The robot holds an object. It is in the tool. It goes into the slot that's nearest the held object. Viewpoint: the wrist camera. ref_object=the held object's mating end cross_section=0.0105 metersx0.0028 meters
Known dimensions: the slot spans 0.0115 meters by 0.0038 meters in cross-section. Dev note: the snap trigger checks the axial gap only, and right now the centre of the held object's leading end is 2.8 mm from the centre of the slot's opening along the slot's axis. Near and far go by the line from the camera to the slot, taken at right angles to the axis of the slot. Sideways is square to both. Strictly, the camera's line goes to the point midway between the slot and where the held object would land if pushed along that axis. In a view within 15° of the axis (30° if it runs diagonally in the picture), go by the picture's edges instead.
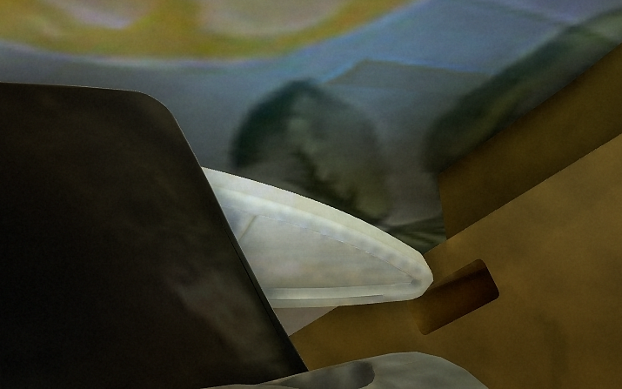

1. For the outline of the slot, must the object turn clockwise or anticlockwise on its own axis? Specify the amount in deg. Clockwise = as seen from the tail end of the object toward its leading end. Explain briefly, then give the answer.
Across its leading end, its midline runs from [411, 292] to [435, 262]
Matched to the slot, that would run from [409, 285] to [438, 269]
So it's rolled about 23° anticlockwise
=> 23° clockwise
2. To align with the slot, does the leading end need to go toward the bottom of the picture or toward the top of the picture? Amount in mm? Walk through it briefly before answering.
Leading end at [423, 277], slot at [450, 298]
Gap along the axis ≈ 2.8 mm
Pushed straight in, it lands at [444, 269]
Its miss has a component of 29.3 px toward the top of the picture
Scale that way ≈ 11.19 px/mm
Offset = 29.3 / 11.19 = 2.6 mm
=> 2.6 mm down
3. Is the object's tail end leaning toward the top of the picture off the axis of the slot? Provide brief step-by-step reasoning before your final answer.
Leading end at [423, 277]
10 mm back along its center line: [336, 262]
If it were straight, that would be at [342, 309]
The difference has a component of 45.4 px toward the top of the picture
At about 12.05 px/mm, that's 45.4 / 12.05 = 3.8 mm
Its tail end leans asin(3.8 / 10) = 22° that way, so its leading end points toward the bottom of the picture
=> Yes
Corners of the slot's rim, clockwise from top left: [404, 300], [481, 256], [501, 296], [422, 337]
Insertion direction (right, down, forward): [0.76, -0.17, 0.62]
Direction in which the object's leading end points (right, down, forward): [0.81, 0.21, 0.55]
